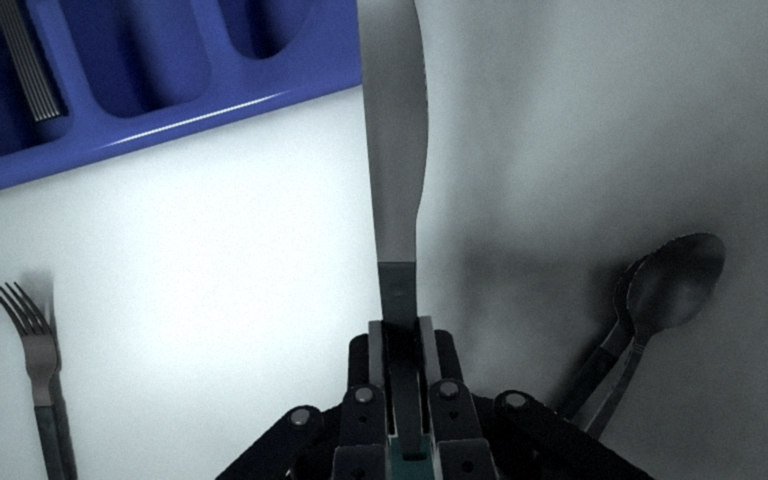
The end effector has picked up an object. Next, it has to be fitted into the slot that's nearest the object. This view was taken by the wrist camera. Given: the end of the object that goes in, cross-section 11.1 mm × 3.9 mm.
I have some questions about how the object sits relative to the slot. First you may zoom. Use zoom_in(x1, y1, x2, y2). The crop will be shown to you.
zoom_in(360, 380, 460, 480)
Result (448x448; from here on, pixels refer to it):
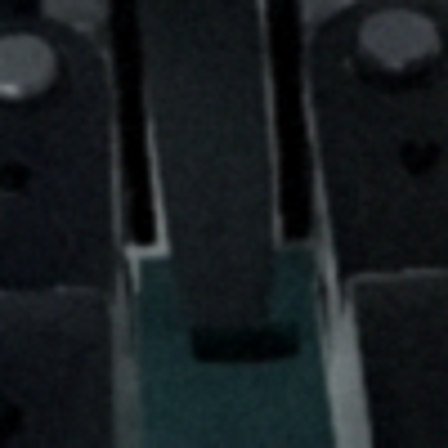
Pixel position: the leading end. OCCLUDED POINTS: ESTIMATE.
[225, 317]
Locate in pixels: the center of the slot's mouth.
[244, 342]
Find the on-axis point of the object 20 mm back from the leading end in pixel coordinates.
[218, 203]
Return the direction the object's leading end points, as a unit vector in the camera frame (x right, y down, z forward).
[0.07, 0.82, 0.57]
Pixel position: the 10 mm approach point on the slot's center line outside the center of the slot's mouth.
[242, 302]
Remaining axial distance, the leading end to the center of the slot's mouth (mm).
5.4 mm
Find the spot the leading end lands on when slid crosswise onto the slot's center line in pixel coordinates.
[243, 320]
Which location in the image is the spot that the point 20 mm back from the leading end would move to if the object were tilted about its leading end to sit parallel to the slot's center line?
[219, 231]
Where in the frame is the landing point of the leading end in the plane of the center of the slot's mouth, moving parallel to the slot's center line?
[226, 339]
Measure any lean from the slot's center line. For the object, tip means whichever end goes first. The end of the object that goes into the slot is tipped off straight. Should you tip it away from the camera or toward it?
away
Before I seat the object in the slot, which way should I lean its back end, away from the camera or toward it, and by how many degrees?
Toward the camera, by 9 degrees.
